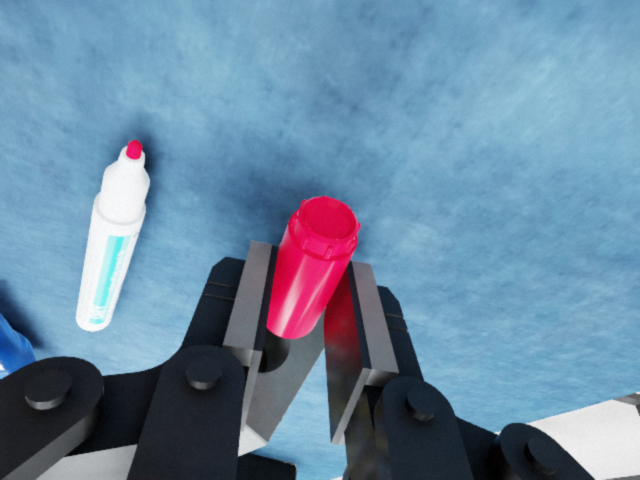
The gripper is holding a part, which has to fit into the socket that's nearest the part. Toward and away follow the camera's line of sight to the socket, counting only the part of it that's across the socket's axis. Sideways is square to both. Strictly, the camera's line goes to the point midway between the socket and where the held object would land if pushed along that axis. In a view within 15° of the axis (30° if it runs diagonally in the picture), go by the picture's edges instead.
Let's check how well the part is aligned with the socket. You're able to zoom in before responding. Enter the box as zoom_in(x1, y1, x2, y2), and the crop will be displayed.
zoom_in(170, 140, 430, 400)
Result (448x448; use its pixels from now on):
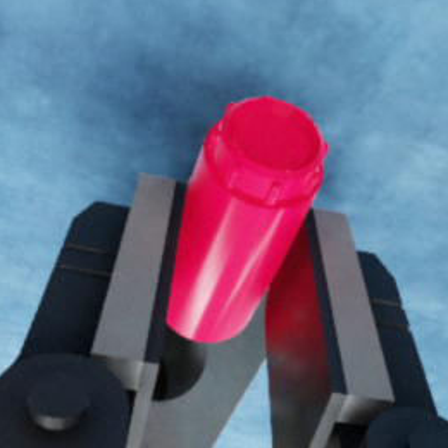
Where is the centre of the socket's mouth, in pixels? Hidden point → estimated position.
(155, 343)
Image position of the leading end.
(205, 297)
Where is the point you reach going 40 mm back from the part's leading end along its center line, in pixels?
(267, 152)
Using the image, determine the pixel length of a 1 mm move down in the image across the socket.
5.3
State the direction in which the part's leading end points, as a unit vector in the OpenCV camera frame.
[-0.26, 0.60, 0.76]
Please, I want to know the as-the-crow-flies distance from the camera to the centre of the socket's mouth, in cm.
13.6 cm
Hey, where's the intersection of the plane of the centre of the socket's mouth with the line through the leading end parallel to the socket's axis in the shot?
(161, 337)
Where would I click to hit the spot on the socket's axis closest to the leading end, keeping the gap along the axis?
(199, 304)
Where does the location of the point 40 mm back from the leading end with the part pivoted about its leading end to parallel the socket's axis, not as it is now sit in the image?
(338, 178)
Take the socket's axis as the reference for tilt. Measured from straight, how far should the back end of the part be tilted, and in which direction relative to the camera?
8°, away from the camera
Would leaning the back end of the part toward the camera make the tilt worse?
Yes
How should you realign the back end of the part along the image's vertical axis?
Tilt it down
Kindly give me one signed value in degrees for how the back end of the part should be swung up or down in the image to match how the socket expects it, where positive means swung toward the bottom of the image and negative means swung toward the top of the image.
+12°
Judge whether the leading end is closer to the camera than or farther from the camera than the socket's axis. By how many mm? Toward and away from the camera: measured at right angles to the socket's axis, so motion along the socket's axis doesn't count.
farther, 2 mm
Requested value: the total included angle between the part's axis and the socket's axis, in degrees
15 deg
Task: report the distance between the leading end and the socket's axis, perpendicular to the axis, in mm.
2 mm
